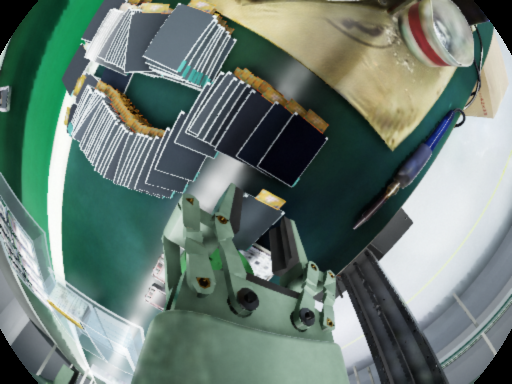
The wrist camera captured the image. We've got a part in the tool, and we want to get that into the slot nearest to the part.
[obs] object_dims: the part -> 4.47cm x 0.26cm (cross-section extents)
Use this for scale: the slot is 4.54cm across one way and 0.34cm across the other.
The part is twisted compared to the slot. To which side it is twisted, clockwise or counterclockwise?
Counterclockwise
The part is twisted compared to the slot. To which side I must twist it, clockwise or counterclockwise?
Clockwise
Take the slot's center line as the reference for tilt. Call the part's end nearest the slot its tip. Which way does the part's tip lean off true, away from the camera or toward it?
Away
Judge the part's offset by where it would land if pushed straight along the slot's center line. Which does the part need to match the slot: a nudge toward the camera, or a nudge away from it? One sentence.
It needs a nudge toward the camera.
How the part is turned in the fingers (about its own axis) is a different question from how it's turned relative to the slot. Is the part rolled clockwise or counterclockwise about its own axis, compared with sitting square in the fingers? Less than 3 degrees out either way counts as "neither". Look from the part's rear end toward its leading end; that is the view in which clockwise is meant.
Counterclockwise
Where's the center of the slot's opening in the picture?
(222, 266)
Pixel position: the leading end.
(228, 245)
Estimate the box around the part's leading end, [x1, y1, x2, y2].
[207, 238, 246, 251]
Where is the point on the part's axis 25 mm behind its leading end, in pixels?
(242, 230)
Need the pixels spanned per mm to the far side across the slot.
0.7
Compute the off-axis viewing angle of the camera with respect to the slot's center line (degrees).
50 degrees
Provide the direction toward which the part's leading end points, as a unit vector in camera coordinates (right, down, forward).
[-0.59, 0.70, 0.40]
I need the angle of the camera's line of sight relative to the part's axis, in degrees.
49 degrees
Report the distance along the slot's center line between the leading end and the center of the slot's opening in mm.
6.3 mm
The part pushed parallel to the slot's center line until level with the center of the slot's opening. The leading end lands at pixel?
(224, 249)
